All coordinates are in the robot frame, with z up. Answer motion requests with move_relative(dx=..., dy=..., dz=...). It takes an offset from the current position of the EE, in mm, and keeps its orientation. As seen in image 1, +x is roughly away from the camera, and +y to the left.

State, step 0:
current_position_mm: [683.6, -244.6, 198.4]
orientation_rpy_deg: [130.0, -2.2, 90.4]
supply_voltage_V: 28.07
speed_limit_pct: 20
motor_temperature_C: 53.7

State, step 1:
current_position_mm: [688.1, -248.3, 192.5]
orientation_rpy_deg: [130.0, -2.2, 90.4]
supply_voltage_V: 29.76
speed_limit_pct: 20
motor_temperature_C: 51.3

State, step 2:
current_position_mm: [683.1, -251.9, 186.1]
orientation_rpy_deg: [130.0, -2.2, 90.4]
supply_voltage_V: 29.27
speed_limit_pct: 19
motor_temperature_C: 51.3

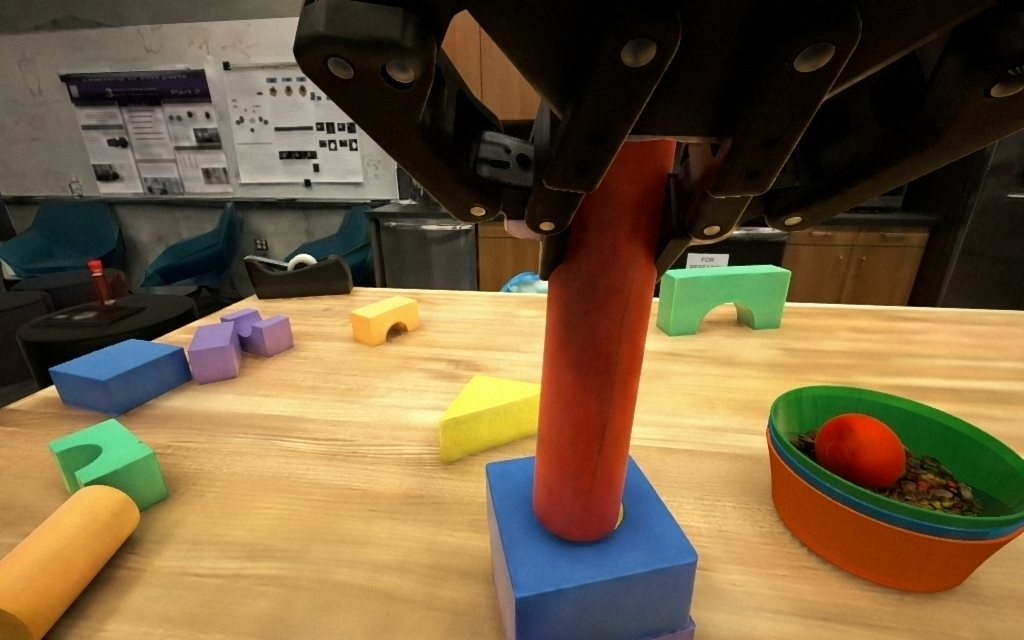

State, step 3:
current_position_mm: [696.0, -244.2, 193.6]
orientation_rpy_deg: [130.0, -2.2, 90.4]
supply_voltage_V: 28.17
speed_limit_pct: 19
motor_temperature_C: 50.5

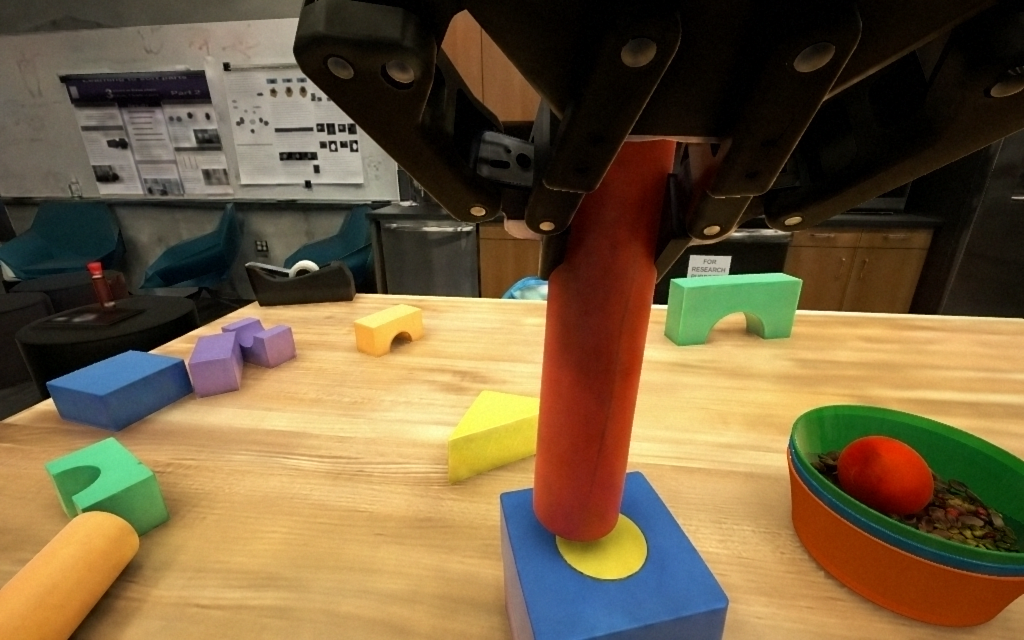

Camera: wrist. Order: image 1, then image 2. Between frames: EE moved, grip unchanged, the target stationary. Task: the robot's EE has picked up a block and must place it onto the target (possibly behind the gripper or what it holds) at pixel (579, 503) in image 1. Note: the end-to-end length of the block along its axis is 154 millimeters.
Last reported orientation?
[130.0, -2.2, 90.4]
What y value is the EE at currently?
-244.2
